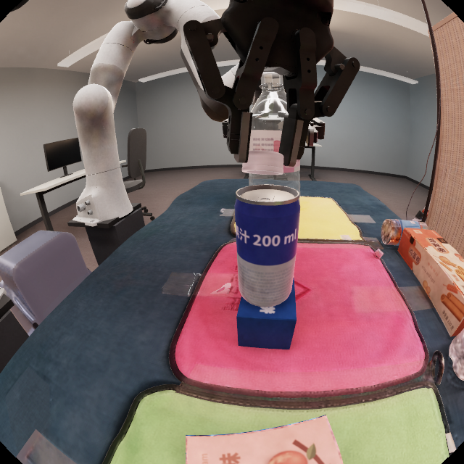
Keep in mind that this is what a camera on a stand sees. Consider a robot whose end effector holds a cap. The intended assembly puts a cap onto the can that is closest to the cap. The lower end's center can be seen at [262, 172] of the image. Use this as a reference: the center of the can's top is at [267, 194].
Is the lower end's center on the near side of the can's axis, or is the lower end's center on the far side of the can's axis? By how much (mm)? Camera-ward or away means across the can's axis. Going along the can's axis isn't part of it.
Hard to tell from this view: probably between 5.0 mm to the near side and 8.0 mm to the far side. A closer look or another angle would help.
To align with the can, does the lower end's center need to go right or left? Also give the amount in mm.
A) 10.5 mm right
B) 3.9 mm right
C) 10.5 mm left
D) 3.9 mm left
B
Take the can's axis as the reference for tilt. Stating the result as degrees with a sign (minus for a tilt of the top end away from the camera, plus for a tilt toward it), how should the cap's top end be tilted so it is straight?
+16°
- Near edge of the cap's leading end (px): [262, 170]
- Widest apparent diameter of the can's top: 54 px
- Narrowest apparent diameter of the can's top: 15 px
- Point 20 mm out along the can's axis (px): [267, 170]
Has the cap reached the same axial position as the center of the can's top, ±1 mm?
No
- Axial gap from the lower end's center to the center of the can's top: 17.9 mm
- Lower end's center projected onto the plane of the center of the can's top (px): [262, 194]
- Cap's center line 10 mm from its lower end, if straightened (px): [262, 160]
